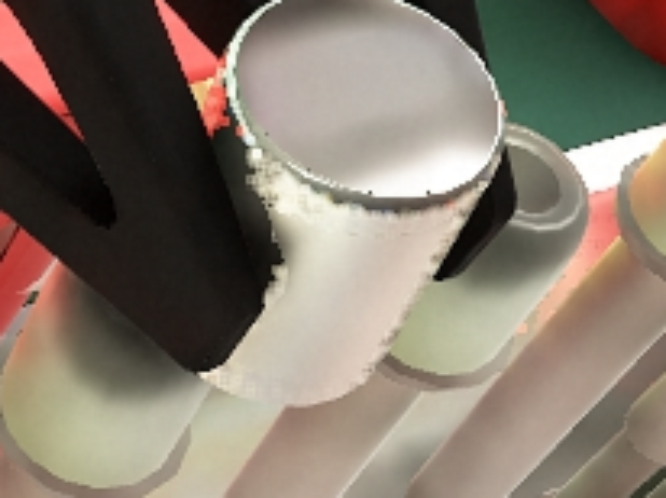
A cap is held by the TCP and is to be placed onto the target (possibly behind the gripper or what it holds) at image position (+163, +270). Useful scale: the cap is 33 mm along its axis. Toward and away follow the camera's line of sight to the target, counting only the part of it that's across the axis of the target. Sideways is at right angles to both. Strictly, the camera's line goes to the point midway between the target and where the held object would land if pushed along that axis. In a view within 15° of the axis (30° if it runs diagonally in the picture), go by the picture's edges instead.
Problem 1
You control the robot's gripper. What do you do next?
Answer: Swing the cap's top 4° to the right and 5° away from the viewer, pivoting on its bottom. Move the cap 10 mm to the left. Then guide it straight on.
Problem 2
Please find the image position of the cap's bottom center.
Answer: [268, 295]
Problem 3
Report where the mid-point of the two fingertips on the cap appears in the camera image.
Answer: [358, 294]
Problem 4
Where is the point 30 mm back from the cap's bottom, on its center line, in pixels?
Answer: [360, 104]
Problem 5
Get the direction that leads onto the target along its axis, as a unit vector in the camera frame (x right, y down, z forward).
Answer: [-0.24, 0.62, 0.74]
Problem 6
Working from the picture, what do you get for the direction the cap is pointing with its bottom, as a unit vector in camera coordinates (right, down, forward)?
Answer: [-0.15, 0.60, 0.79]
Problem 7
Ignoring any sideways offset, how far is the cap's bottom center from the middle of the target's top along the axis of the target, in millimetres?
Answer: 4 mm
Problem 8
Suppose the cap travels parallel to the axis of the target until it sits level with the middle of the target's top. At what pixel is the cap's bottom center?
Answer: [254, 318]
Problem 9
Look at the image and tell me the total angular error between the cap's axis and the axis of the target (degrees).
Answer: 6°
